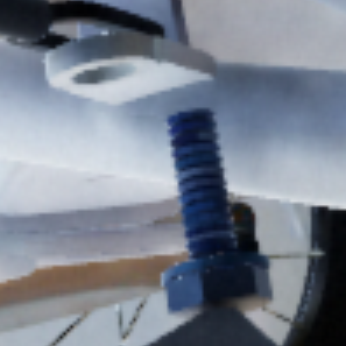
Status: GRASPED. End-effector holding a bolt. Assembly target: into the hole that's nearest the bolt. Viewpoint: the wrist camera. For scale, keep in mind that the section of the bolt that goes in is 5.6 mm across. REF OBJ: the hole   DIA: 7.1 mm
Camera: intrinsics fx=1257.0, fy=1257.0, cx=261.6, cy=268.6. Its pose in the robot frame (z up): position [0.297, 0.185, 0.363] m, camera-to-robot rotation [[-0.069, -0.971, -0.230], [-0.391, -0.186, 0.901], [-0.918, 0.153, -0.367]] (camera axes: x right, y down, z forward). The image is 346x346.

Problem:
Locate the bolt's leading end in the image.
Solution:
[190, 118]
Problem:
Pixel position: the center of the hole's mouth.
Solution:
[104, 74]
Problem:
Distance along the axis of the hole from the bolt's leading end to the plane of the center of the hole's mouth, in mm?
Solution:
6 mm
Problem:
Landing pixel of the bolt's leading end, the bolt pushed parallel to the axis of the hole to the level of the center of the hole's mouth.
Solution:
[180, 65]
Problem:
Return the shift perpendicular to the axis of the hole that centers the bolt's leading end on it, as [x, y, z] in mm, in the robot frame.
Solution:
[-0.2, 0.9, 8.6]
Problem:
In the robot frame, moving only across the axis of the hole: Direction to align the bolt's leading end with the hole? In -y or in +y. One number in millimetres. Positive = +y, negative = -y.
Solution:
+1
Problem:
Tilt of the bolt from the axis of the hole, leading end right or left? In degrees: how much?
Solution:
right, 1 deg
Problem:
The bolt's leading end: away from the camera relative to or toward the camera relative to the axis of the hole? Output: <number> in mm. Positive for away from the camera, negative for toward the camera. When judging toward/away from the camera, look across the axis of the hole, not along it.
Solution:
+2
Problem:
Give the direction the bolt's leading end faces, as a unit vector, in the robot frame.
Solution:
[0.90, 0.43, -0.07]
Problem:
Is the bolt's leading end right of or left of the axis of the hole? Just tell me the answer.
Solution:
right
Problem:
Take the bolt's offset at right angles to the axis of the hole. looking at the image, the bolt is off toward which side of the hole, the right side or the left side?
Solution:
the right side
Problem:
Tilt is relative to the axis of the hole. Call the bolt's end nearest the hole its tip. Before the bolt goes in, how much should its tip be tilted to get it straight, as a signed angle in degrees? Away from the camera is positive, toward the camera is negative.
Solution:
-7°
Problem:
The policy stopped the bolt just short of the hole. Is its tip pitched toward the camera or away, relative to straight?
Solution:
Its tip is pitched away from the camera.
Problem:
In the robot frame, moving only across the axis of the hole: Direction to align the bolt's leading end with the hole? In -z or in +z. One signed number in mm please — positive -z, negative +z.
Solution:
-9
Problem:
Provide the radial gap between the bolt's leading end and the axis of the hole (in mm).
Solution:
9 mm
